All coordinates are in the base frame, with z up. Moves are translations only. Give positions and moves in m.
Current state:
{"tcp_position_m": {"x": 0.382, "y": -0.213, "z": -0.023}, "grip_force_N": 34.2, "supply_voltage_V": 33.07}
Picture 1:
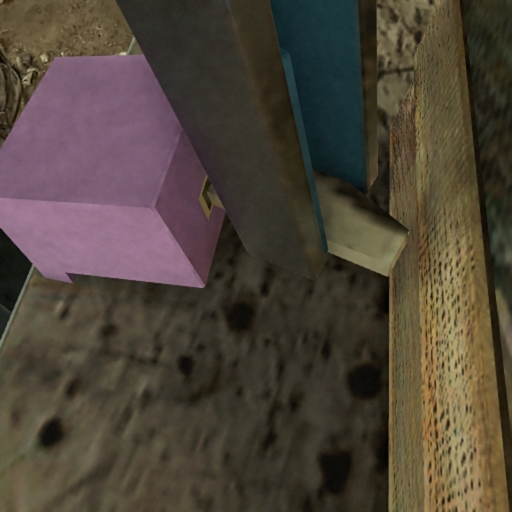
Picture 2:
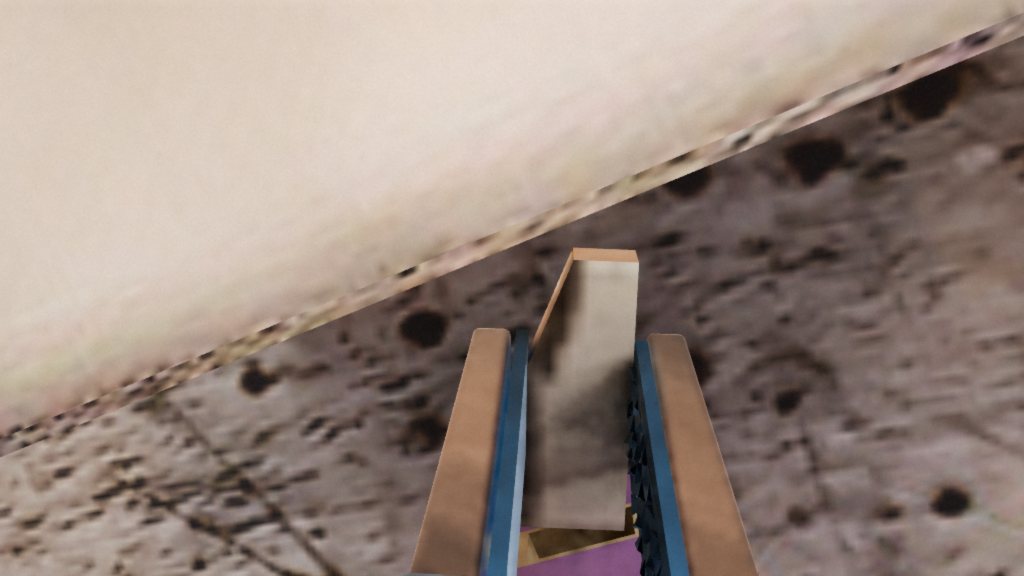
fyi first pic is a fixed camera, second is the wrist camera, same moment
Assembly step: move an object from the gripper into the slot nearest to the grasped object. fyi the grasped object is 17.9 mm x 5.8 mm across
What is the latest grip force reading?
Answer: 34.2 N
